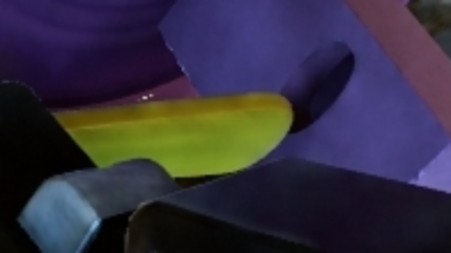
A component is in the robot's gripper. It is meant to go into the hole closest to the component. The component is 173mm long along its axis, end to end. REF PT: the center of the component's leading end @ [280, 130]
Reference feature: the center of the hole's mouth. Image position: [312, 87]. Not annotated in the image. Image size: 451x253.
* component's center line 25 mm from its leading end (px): [194, 136]
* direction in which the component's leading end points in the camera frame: [0.68, 0.02, 0.73]
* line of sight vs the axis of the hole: 37 degrees
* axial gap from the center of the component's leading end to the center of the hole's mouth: 9.7 mm
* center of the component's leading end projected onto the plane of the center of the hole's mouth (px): [307, 129]
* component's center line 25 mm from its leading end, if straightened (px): [200, 134]
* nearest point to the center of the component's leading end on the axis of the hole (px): [285, 87]
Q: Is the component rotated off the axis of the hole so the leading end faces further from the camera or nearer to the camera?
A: nearer
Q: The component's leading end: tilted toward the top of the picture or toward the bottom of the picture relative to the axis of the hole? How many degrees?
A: 1 degree up
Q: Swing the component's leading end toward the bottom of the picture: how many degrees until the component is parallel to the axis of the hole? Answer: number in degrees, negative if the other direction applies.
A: 1
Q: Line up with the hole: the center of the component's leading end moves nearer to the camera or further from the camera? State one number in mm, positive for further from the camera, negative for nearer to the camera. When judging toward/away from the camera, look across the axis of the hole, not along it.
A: -1.7
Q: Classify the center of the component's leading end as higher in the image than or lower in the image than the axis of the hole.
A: lower
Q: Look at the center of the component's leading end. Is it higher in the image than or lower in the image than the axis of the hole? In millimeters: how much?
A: 9.6 mm lower
